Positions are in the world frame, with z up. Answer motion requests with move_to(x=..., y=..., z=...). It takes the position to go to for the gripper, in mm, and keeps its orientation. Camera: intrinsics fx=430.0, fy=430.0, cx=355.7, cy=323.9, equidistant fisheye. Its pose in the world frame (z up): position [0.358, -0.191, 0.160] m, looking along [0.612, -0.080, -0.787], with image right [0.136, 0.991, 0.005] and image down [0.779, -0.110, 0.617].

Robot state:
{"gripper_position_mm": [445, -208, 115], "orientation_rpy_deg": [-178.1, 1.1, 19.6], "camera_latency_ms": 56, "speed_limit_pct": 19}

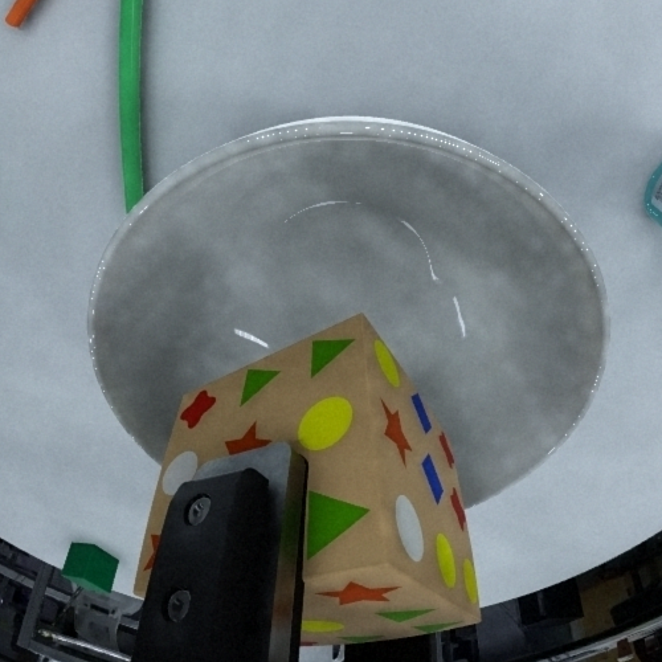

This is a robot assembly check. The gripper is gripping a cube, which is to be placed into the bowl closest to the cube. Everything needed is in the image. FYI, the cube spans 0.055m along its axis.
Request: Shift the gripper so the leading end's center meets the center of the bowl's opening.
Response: move_to(x=448, y=-202, z=111)
